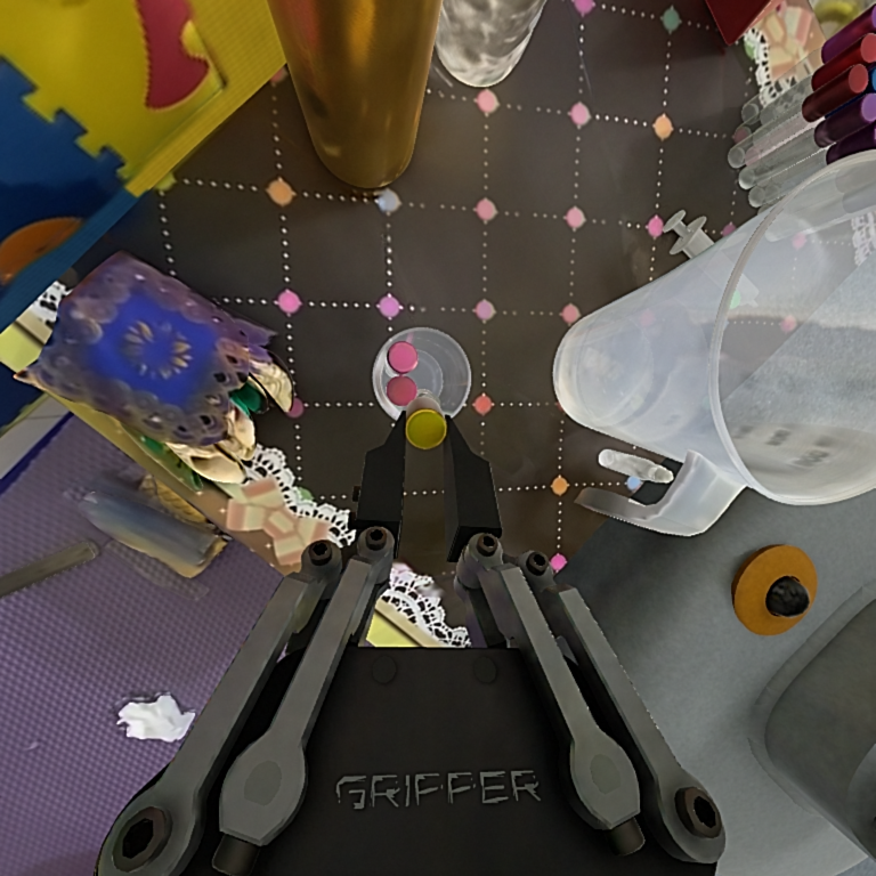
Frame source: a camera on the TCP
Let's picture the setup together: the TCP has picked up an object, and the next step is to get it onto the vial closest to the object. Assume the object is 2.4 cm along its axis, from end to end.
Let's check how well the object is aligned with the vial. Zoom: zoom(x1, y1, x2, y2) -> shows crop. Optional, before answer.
zoom(360, 370, 480, 490)
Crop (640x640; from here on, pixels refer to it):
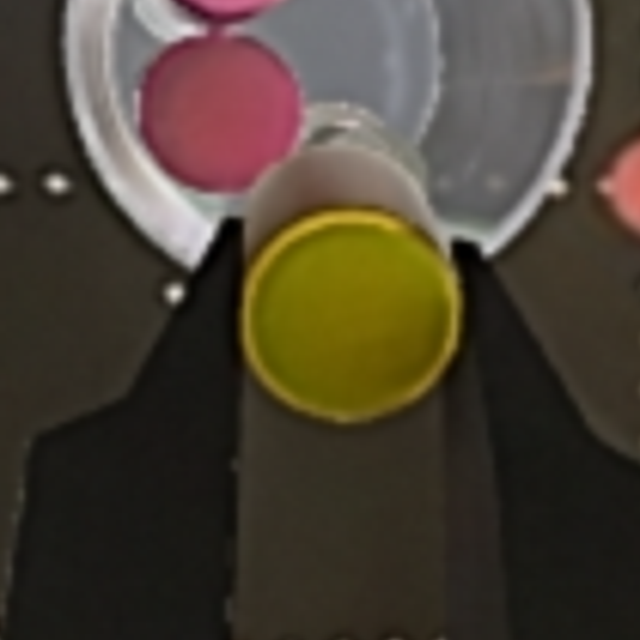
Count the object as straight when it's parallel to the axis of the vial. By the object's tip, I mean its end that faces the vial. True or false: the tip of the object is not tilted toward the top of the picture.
False
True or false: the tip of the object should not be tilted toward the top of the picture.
True
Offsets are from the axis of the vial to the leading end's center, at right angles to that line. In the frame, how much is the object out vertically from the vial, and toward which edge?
2.9 mm, toward the bottom edge
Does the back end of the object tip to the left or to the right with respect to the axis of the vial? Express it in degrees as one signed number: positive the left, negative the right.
+4
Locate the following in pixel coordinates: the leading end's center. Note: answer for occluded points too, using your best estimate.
(335, 240)
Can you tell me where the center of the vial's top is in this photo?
(369, 185)
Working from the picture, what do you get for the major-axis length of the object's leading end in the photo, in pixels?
197 px
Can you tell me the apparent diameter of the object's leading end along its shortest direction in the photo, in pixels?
188 px
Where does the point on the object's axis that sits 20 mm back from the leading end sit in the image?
(348, 304)
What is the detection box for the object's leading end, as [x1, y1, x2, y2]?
[237, 144, 433, 332]
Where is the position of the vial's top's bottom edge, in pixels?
(369, 246)
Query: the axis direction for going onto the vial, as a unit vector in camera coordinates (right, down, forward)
[-0.16, -0.14, 0.98]
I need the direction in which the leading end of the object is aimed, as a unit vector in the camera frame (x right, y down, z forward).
[-0.09, -0.31, 0.95]
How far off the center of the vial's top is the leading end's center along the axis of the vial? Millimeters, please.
Hard to tell from nearly end-on: about 22 to 42 mm. A side view would settle it.
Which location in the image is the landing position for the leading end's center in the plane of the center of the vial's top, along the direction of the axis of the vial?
(295, 214)
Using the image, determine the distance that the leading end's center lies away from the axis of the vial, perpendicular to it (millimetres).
8.3 mm
